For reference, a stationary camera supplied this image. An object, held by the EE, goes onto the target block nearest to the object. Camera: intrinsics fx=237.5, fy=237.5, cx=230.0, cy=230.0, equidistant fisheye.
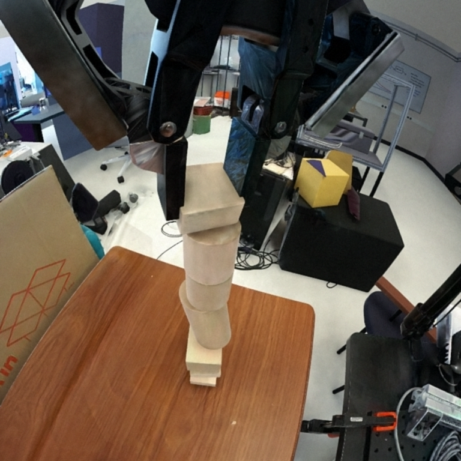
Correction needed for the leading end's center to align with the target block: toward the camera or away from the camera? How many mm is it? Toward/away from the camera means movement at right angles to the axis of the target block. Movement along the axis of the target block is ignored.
toward, 7.4 mm

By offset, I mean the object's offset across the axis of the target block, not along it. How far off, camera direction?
7.4 mm too far from the camera.

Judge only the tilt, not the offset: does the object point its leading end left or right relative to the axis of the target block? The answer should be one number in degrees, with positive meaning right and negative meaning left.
-5

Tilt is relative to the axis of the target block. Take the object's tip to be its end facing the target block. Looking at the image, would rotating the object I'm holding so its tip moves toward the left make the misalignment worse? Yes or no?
Yes

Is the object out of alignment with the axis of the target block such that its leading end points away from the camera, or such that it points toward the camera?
away
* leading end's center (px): (201, 206)
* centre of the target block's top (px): (212, 223)
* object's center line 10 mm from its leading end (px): (203, 191)
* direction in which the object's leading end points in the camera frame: [-0.21, 0.60, 0.77]
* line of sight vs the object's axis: 43°
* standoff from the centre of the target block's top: 4.6 mm
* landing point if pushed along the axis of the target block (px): (200, 213)
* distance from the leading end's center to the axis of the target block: 9.4 mm
